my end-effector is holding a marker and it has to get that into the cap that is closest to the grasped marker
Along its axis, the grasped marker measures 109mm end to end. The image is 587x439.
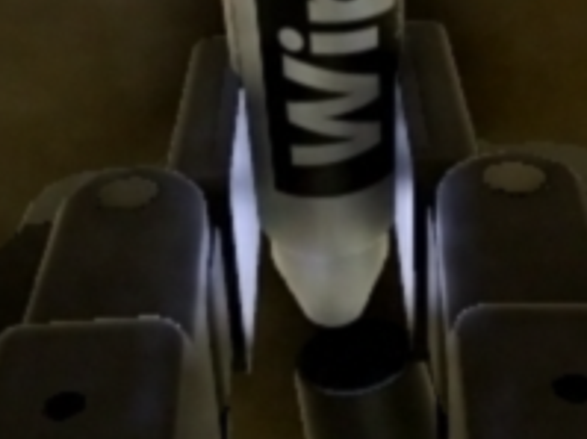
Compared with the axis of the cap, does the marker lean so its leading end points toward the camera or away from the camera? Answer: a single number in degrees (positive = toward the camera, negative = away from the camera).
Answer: -11
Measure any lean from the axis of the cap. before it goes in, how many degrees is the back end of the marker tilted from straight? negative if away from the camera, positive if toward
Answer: +11°
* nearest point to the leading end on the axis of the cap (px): [348, 322]
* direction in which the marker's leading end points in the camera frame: [0.06, 0.75, 0.65]
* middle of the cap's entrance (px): [355, 352]
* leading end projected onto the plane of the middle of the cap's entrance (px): [340, 333]
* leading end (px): [333, 303]
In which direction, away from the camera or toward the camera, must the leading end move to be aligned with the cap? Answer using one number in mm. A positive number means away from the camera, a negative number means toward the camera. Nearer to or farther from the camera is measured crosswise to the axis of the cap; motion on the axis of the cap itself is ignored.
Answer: -4.7
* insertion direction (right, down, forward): [0.21, 0.84, 0.50]
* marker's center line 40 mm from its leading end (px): [316, 46]
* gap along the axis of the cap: 5.0 mm
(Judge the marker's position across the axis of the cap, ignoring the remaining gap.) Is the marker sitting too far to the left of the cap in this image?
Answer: Yes
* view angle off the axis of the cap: 51°
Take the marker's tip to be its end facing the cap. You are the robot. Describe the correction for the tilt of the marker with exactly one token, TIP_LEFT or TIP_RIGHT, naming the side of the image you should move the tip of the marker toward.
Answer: TIP_RIGHT
